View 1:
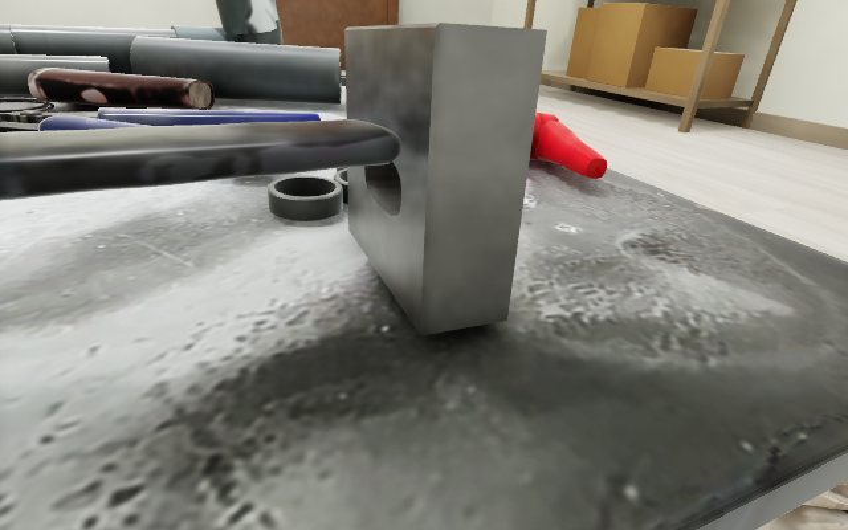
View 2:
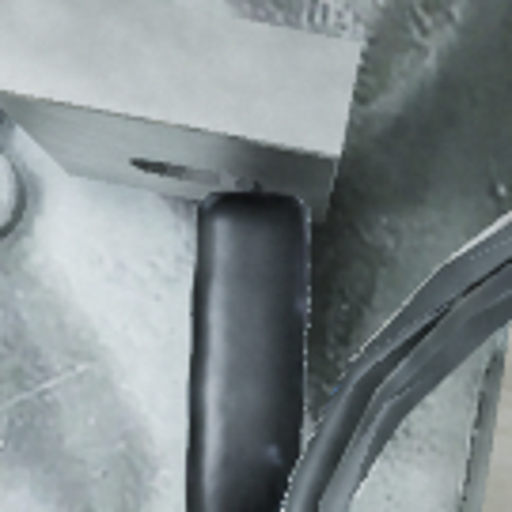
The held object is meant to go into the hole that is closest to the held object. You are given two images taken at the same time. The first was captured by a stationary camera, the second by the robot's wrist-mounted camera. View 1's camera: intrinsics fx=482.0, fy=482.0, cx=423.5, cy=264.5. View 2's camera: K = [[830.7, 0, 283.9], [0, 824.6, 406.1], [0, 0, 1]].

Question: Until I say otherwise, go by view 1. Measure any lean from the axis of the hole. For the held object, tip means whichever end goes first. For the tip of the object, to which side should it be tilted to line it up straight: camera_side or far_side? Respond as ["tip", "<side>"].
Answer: ["tip", "camera_side"]
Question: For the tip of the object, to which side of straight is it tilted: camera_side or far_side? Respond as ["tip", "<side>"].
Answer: ["tip", "far_side"]
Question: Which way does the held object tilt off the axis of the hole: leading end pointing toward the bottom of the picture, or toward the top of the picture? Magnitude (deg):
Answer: up, 2 degrees
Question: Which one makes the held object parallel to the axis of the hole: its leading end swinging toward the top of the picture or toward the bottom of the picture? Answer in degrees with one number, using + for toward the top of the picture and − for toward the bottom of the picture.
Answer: -2
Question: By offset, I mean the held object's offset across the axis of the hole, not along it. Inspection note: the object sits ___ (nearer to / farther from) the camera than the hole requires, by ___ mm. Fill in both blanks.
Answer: Nearer to, 14.1 mm
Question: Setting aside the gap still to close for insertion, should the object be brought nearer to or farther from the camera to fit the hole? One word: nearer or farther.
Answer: farther
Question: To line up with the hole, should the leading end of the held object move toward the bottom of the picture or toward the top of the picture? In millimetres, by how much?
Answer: down, 7.6 mm
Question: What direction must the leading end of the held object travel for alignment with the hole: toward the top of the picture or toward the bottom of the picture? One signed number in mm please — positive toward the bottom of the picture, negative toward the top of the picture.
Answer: 7.6
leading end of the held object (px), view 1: (382, 139)
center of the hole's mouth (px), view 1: (381, 180)
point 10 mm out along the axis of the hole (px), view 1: (333, 182)
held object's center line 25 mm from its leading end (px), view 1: (232, 149)
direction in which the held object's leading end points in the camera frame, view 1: [0.86, -0.18, 0.47]
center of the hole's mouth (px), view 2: (196, 175)
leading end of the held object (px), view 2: (253, 192)
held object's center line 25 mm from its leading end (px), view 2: (248, 333)
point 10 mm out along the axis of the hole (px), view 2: (186, 227)
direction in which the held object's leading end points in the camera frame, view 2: [0.04, -1.00, -0.03]
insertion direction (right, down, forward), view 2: [0.19, -0.98, -0.02]
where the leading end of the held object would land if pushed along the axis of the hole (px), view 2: (257, 173)
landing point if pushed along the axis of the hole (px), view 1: (401, 139)
